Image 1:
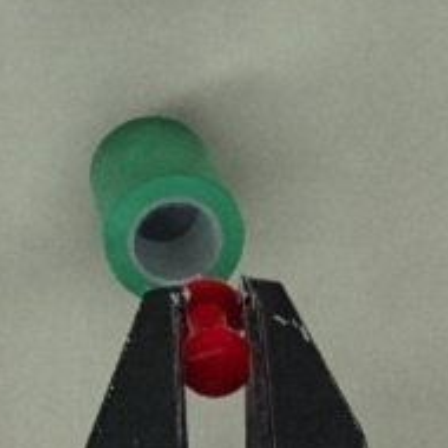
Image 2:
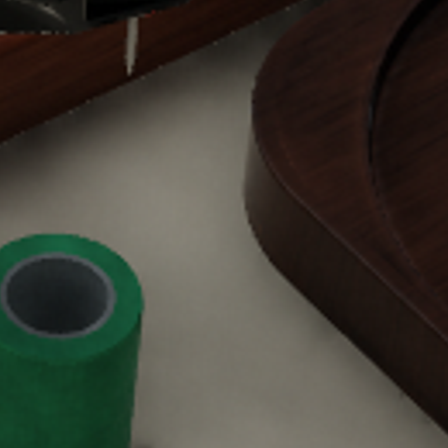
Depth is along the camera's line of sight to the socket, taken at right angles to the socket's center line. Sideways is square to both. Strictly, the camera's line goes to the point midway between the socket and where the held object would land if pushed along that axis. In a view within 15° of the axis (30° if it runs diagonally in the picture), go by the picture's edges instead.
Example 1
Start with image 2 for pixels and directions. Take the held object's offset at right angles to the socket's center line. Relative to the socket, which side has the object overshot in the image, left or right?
Right
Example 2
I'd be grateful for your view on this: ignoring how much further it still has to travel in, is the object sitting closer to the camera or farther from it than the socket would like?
farther
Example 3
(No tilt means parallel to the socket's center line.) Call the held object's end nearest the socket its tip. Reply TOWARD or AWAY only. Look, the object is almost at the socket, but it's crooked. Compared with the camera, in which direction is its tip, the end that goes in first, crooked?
TOWARD
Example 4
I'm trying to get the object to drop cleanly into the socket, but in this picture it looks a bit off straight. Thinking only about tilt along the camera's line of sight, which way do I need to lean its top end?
Toward the camera
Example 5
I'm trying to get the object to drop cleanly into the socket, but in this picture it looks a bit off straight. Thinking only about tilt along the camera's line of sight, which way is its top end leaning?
Away from the camera
